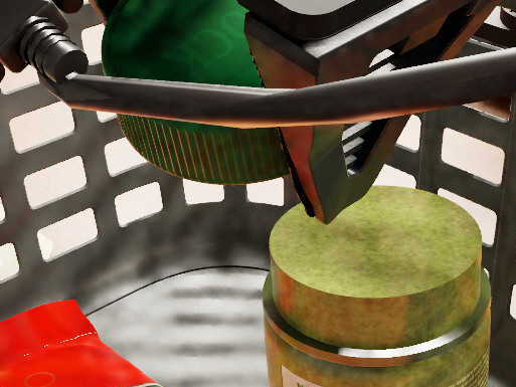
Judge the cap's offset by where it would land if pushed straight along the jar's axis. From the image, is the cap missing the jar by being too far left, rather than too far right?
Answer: Yes

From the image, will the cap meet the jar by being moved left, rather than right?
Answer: No

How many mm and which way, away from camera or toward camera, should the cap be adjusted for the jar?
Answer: 1 mm toward the camera.

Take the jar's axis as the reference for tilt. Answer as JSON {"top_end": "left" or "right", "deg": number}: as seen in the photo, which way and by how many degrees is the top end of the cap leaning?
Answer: {"top_end": "left", "deg": 3}

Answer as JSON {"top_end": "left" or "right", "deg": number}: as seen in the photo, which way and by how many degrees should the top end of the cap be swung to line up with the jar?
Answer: {"top_end": "right", "deg": 3}

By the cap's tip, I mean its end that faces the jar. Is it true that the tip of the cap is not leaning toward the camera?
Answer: Yes

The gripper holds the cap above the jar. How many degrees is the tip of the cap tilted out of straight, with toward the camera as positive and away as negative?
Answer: -21°

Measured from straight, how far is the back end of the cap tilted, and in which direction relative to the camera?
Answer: 21°, toward the camera
